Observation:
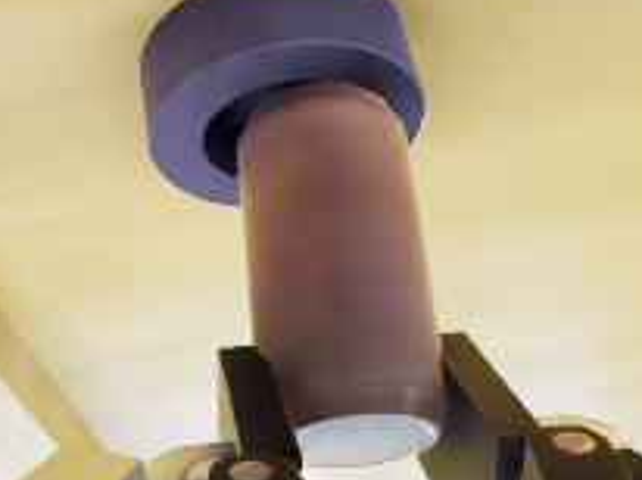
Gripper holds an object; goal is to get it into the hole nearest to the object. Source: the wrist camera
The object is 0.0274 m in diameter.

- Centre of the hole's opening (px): (288, 134)
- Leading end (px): (318, 126)
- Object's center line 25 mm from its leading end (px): (336, 261)
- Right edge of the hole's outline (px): (373, 116)
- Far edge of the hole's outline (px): (298, 179)
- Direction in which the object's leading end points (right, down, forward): [-0.02, -0.88, 0.48]
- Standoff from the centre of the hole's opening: 1 mm
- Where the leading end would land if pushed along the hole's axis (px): (317, 121)

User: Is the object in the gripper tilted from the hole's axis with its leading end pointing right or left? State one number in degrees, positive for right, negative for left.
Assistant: 4

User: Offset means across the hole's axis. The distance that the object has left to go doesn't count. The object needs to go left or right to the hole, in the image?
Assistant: Left

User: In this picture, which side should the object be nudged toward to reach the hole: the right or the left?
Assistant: It should be nudged toward the left.

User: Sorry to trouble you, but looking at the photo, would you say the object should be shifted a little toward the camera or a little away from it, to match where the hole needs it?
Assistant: away

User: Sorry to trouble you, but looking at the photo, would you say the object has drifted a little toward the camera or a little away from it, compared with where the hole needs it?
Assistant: toward
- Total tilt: 4 deg
